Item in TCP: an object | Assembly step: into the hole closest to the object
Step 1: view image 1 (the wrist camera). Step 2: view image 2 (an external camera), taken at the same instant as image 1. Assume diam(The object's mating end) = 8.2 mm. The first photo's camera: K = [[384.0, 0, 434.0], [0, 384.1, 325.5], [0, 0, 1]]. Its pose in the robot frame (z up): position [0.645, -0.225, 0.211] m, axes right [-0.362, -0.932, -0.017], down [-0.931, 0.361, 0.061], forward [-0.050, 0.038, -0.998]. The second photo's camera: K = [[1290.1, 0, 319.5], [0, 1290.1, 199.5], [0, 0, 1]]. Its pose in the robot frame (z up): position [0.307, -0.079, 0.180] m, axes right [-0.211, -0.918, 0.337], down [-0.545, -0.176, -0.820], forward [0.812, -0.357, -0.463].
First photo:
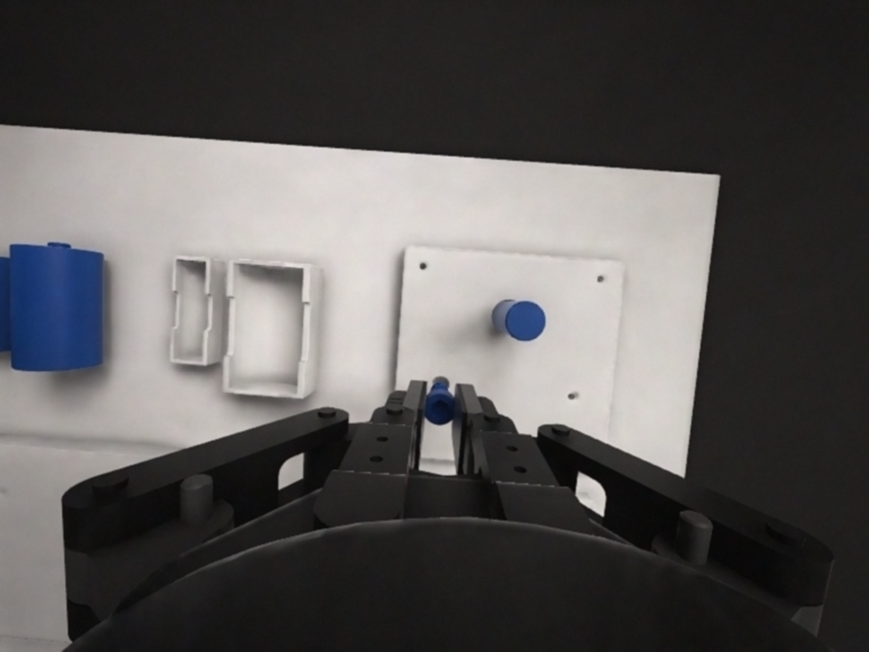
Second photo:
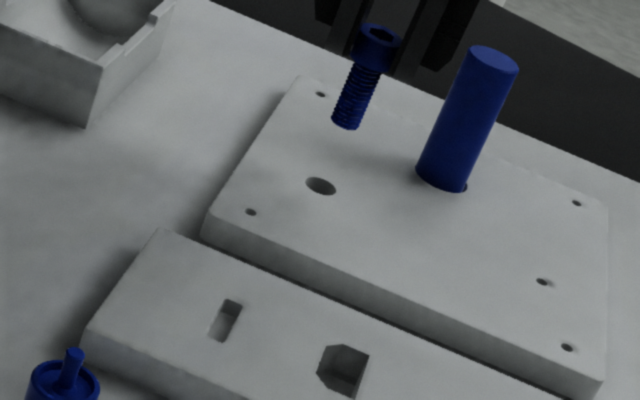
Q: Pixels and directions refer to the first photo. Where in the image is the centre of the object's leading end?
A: (439, 391)

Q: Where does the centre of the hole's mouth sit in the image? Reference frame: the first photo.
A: (440, 385)

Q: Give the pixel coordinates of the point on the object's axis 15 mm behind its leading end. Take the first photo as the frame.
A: (439, 400)

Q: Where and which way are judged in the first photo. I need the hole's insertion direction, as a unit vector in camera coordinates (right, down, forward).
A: [0.02, -0.06, 1.00]

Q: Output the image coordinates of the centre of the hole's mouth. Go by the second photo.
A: (320, 185)

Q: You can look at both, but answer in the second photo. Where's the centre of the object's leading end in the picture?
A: (344, 123)

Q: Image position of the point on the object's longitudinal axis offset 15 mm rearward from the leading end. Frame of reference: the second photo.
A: (363, 76)

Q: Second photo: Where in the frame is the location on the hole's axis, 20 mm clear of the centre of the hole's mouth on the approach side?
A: (345, 126)

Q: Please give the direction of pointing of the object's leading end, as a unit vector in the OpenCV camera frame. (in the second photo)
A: [-0.34, 0.80, 0.49]

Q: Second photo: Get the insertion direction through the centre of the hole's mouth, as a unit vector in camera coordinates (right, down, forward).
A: [-0.34, 0.82, 0.46]

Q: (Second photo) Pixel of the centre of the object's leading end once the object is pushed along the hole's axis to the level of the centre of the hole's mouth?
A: (319, 182)

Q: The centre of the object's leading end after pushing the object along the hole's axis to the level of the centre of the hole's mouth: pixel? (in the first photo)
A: (439, 382)

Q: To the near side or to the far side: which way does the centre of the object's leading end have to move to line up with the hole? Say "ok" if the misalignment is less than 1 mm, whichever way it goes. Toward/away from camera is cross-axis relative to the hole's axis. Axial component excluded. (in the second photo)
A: Near side

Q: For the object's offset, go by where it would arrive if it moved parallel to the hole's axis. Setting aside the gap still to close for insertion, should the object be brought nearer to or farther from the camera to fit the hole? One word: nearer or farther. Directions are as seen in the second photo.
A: nearer

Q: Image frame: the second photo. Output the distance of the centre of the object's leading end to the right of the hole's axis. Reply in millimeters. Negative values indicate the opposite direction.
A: -1

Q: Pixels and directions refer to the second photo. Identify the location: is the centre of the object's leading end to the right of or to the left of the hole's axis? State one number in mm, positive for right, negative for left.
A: -1
